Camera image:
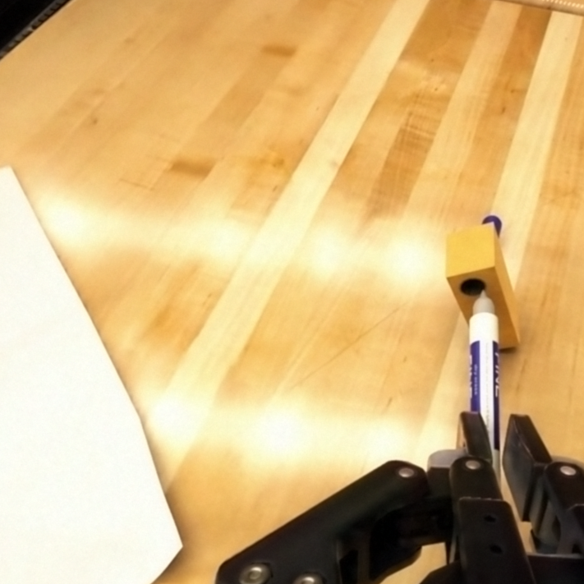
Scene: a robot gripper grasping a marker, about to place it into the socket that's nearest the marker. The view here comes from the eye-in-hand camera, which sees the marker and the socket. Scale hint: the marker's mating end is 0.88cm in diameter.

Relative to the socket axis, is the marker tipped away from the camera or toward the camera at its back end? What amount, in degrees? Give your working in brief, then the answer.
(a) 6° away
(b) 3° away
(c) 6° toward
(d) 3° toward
If it were straight, the marker would be seen about 50° from end-on
It's seen about 56° from end-on
Its back end leans 56 - 50 = 6° away from the camera, so its leading end points toward the camera
Final answer: a
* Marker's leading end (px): [483, 290]
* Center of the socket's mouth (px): [472, 287]
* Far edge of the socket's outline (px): [472, 295]
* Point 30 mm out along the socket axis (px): [472, 345]
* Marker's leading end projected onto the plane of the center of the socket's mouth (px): [483, 287]
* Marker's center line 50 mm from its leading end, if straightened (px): [484, 392]
